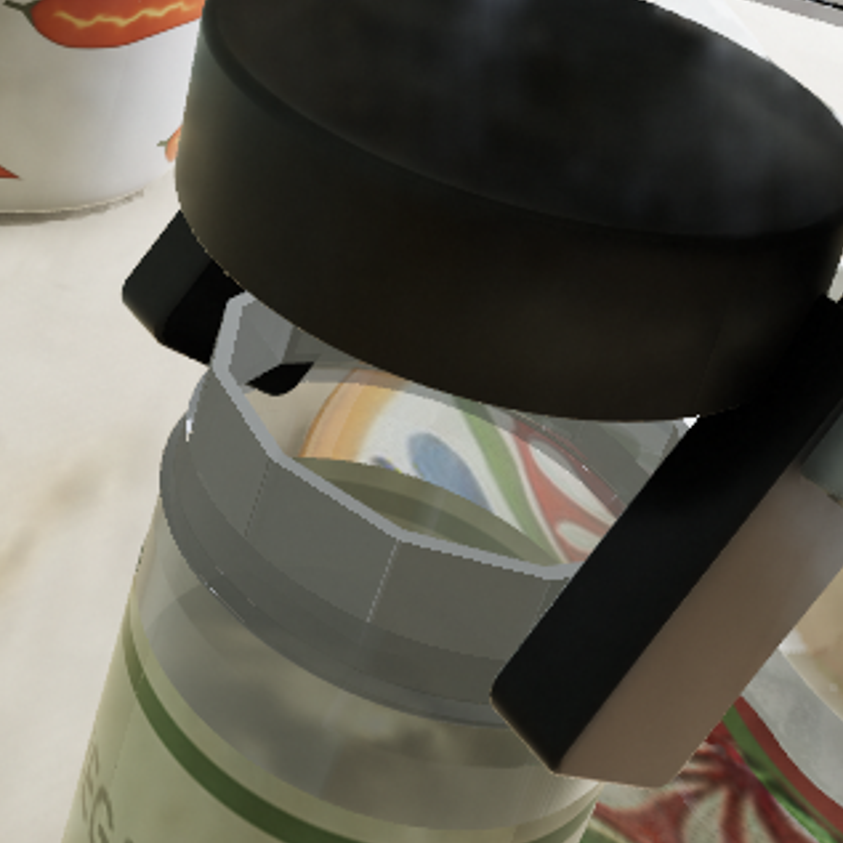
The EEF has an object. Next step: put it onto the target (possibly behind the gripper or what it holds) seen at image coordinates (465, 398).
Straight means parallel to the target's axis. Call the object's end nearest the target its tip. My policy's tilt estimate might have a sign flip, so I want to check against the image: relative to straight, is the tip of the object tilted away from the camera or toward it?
The tip is tilted away from the camera.
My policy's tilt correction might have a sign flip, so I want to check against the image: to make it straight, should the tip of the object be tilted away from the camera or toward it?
The tip should be tilted toward the camera.
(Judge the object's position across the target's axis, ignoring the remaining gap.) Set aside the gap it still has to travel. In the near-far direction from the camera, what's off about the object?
It's too near the camera.
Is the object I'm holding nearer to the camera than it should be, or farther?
It's nearer than it should be.
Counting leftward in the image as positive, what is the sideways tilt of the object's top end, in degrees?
3°
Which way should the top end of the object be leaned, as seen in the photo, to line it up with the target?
Right
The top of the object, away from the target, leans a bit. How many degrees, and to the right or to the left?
3° to the left
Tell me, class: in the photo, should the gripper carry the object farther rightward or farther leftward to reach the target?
It should carry it farther rightward.
